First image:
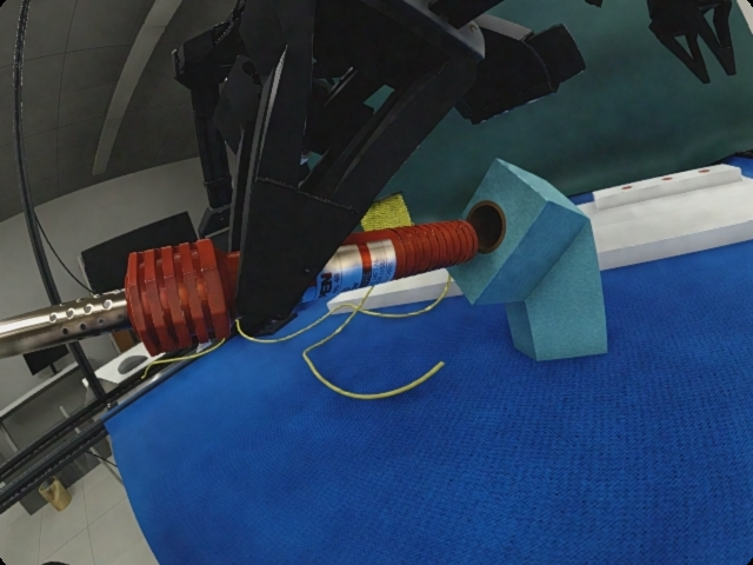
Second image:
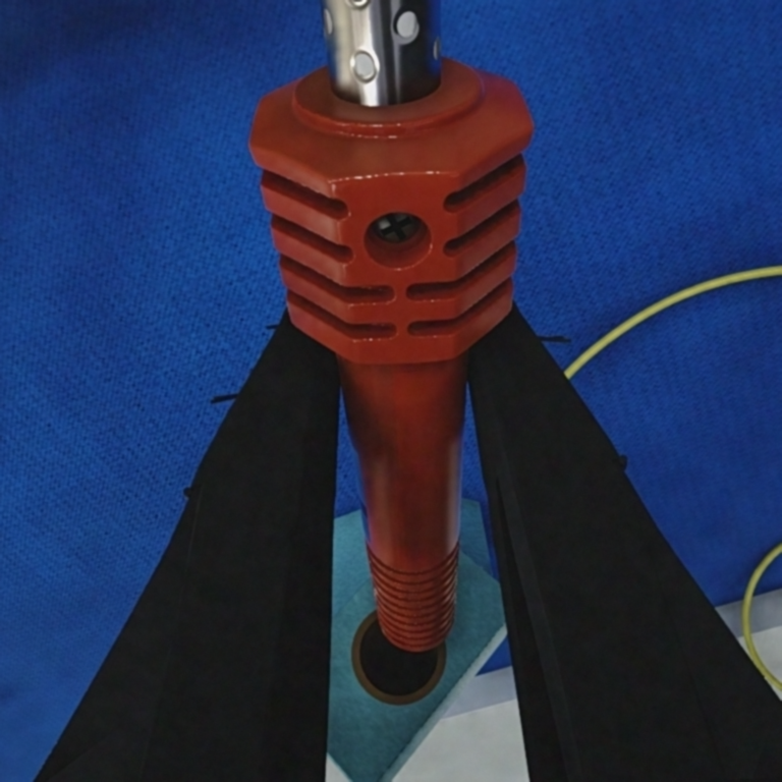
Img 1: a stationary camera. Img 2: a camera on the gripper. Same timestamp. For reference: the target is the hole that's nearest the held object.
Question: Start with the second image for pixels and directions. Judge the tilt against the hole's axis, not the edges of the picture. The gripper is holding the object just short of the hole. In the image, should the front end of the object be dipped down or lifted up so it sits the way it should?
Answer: up

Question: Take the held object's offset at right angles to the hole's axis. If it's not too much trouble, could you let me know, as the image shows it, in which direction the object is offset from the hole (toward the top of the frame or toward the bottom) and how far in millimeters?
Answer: Toward the top of the frame, 6 mm

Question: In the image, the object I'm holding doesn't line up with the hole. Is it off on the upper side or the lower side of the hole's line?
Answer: upper

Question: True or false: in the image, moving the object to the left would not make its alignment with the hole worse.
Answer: True
